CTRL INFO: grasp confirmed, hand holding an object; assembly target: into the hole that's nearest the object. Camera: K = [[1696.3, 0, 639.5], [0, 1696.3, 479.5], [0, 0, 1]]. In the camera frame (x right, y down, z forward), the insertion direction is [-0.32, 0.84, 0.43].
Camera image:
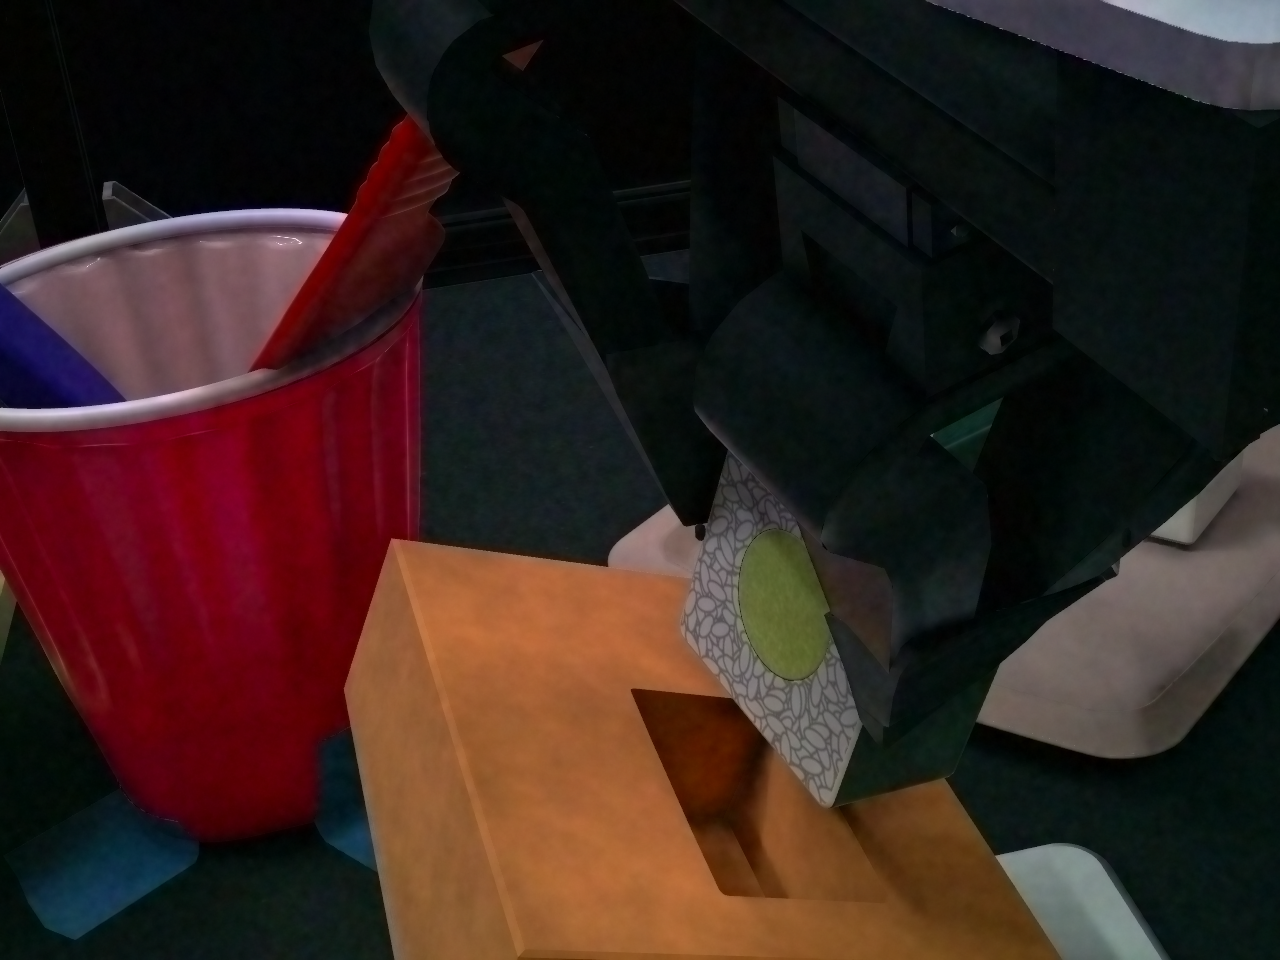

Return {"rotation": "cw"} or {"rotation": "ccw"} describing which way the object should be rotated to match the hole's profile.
{"rotation": "cw"}
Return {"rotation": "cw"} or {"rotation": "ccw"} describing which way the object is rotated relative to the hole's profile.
{"rotation": "ccw"}
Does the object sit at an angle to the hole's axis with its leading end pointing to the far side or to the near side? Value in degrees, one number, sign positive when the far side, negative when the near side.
7
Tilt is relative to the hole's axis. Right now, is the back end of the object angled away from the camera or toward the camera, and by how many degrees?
Toward the camera, 7 degrees
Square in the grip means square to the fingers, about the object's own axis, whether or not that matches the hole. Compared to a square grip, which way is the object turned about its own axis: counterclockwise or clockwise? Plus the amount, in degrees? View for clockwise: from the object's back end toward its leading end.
counterclockwise, 2°
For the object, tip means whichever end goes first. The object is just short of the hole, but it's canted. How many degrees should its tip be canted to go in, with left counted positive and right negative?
+4°
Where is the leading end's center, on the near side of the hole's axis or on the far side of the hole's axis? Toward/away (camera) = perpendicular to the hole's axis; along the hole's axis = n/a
far side
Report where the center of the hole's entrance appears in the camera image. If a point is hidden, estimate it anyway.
[753, 790]
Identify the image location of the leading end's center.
[809, 705]
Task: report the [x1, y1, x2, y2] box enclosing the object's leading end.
[674, 610, 952, 816]
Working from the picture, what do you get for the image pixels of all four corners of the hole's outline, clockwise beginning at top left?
[627, 687], [780, 703], [893, 903], [720, 895]
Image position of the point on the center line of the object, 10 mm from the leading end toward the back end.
[830, 646]
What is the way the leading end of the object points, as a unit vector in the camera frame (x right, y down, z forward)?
[-0.22, 0.83, 0.52]
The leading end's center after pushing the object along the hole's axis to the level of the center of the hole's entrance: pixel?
[772, 783]
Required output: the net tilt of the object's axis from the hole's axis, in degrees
8°
